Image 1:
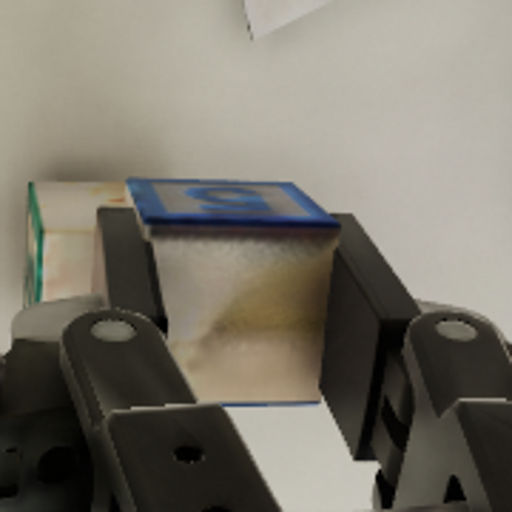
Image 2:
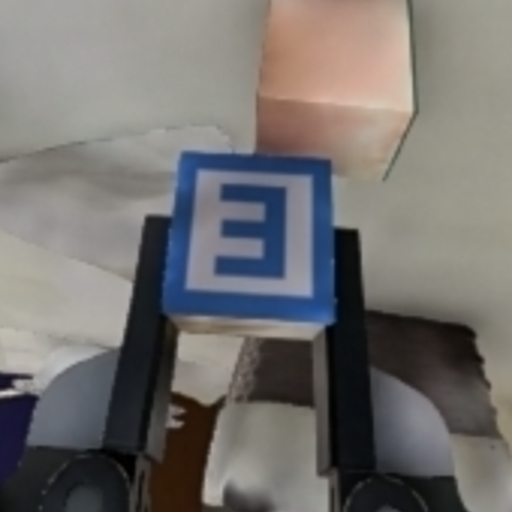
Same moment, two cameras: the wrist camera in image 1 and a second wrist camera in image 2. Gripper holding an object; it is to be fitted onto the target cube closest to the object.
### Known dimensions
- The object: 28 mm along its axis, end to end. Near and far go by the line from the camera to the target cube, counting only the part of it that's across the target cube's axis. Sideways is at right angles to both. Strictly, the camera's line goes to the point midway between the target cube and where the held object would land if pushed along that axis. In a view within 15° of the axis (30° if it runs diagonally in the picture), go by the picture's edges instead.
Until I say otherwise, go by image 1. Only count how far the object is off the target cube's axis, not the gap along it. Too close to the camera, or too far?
Too close.
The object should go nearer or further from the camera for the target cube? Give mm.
Further, 3.3 mm.
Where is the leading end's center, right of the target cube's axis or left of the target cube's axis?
right
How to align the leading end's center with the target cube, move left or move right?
left
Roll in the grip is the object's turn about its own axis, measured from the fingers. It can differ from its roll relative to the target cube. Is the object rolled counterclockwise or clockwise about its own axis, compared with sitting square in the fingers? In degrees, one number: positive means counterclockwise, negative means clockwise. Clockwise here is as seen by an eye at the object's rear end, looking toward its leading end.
0
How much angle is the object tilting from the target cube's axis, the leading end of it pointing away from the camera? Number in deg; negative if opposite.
7
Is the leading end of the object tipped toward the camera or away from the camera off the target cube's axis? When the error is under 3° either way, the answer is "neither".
away
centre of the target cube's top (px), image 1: [117, 309]
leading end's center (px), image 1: [205, 261]
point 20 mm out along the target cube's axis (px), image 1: [135, 362]
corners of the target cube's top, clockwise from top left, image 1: [37, 230], [206, 231], [191, 381], [31, 383]
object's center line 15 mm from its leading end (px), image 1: [220, 288]
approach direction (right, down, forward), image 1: [-0.09, -0.25, 0.96]
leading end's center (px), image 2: [254, 179]
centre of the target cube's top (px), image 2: [327, 143]
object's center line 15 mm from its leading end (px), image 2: [251, 253]
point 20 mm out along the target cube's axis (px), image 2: [322, 244]
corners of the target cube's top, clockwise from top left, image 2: [255, 95], [420, 112], [386, 183], [252, 168]
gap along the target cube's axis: 4.3 mm
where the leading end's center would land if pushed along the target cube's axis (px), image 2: [257, 160]
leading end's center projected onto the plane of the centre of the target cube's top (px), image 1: [199, 252]
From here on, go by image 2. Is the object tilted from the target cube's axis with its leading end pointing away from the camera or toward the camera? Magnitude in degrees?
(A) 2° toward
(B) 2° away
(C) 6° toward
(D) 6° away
C
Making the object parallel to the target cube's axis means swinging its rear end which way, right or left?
left
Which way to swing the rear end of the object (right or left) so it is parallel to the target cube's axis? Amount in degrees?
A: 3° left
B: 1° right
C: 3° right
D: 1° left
A
